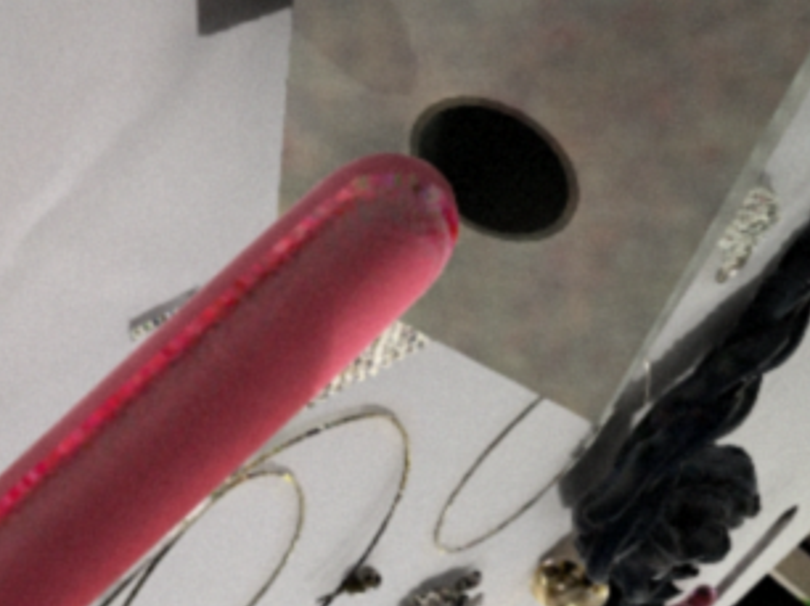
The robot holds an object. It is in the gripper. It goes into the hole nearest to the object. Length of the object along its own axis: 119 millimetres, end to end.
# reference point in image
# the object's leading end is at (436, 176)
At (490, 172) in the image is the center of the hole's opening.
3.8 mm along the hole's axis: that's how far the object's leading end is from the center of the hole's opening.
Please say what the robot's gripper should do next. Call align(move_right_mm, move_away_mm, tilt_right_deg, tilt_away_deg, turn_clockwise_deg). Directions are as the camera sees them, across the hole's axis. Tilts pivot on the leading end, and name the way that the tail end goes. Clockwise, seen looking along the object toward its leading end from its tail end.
align(3.1, 0.8, 10, -15, 0)

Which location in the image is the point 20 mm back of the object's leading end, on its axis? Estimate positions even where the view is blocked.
(249, 348)

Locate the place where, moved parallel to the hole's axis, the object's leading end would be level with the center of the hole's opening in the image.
(460, 145)

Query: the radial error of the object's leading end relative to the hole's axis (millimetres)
3.2
